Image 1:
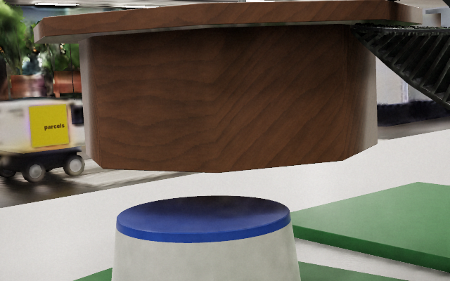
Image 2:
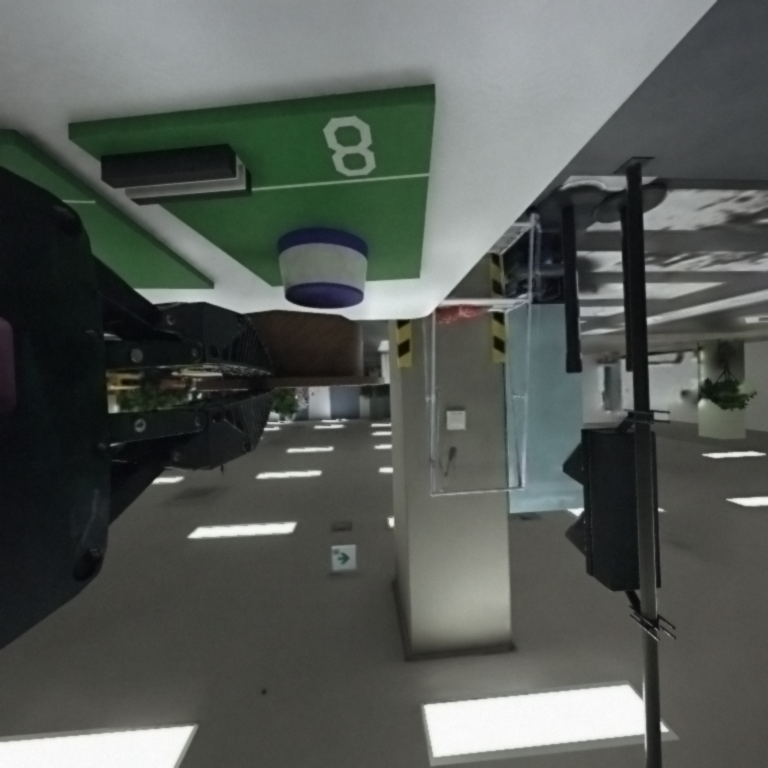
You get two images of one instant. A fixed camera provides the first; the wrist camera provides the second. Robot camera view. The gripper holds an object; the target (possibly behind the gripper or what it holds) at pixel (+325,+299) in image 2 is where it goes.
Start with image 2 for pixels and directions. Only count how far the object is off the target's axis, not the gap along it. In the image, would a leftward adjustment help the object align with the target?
No

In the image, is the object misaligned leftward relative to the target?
Yes

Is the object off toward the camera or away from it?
away

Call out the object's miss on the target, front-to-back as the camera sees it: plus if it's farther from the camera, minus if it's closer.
+21 mm

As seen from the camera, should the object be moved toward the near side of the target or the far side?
near
